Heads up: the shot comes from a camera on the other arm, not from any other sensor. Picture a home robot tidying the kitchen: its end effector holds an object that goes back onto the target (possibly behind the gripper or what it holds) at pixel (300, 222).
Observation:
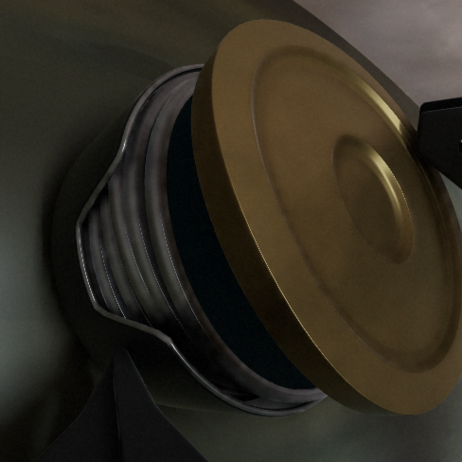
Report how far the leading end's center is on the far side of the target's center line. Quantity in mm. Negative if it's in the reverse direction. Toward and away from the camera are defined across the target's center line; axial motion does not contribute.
-1.1
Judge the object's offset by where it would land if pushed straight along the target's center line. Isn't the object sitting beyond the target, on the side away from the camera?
No
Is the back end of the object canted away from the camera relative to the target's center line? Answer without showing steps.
no
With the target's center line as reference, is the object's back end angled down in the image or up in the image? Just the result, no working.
up
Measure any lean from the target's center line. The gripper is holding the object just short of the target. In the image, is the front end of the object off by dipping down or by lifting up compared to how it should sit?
down
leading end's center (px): [360, 204]
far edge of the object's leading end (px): [420, 182]
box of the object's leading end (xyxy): [189, 40, 448, 416]
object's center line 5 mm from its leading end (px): [374, 197]
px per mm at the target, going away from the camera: 1.8
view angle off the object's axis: 62°
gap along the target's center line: 21.8 mm
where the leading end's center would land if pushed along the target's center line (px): [299, 225]
